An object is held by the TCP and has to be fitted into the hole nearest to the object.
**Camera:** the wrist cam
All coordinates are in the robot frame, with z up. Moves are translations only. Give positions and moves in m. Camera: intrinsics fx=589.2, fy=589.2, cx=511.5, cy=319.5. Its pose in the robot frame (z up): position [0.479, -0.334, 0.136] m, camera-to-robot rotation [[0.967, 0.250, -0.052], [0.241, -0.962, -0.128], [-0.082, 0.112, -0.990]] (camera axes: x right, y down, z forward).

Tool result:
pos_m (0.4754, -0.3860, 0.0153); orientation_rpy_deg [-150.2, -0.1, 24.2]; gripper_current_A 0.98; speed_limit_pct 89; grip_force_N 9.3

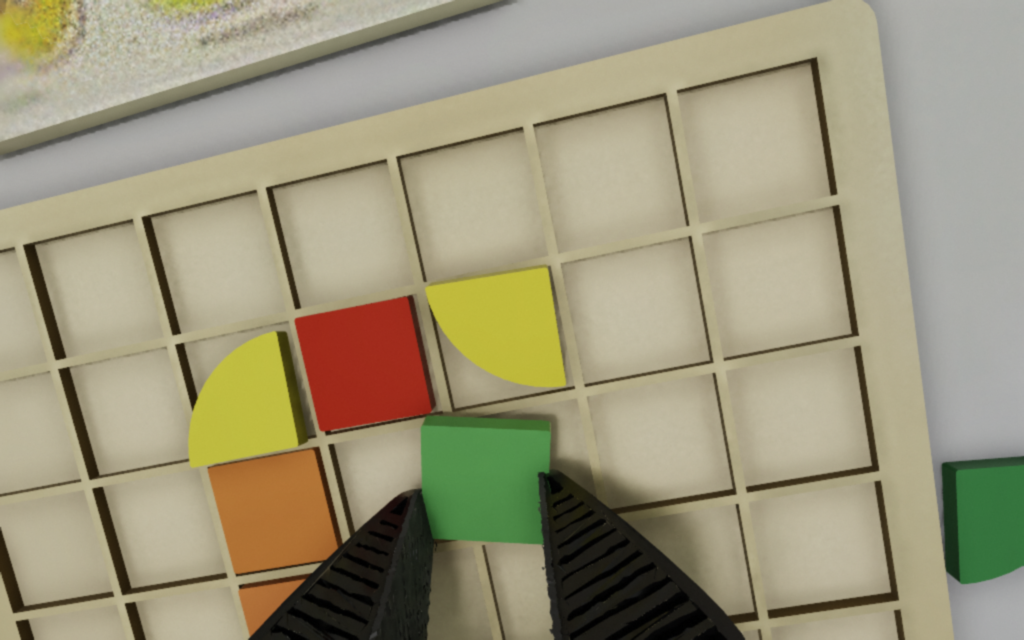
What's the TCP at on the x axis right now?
0.4754
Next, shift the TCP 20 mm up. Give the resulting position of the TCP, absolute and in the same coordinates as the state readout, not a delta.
(0.4754, -0.3860, 0.0353)
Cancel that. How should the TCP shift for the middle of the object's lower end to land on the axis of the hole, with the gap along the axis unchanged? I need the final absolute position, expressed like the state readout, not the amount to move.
(0.4837, -0.3848, 0.0153)
